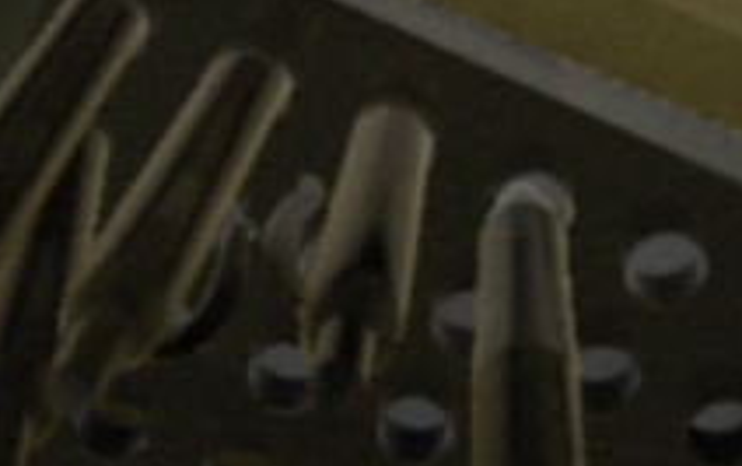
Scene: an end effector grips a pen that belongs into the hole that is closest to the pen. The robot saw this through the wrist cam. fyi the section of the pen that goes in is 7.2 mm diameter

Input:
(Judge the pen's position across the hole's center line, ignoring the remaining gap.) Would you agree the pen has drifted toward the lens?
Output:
Yes
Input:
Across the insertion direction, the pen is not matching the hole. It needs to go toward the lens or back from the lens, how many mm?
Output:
Back from the lens, 6.1 mm.
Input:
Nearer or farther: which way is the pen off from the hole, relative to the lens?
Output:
Nearer
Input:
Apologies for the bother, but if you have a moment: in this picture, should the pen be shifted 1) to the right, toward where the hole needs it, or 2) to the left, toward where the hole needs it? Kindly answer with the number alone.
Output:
1
